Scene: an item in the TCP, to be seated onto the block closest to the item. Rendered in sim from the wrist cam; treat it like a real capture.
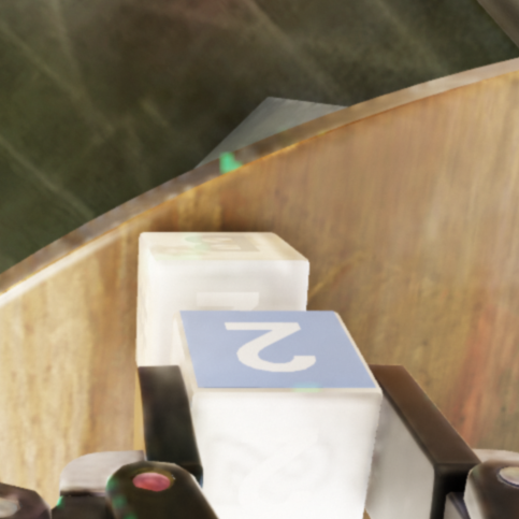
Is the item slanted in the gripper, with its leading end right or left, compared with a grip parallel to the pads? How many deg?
0 deg
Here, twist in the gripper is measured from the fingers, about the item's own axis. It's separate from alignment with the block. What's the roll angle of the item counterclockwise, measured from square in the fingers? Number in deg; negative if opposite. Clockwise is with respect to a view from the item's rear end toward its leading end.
0
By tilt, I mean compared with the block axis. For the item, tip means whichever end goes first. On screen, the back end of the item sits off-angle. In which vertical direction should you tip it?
Up
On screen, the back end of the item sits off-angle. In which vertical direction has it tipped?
Down
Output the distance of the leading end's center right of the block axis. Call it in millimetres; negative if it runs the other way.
2.3
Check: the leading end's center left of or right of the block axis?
right
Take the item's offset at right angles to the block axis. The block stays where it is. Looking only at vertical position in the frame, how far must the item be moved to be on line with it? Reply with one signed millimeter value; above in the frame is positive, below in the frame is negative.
+6.3 mm
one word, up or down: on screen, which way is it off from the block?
down
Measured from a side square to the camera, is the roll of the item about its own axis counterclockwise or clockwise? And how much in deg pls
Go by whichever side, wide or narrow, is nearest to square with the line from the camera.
clockwise, 21 deg
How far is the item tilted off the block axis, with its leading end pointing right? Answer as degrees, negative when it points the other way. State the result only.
1
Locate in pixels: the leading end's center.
(248, 381)
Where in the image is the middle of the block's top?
(228, 335)
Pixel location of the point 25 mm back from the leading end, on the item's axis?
(273, 457)
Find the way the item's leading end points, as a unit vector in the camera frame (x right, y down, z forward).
[-0.03, -0.44, 0.90]
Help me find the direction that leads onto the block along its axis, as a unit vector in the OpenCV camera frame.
[-0.05, -0.27, 0.96]
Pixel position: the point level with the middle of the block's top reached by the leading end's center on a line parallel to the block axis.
(239, 367)
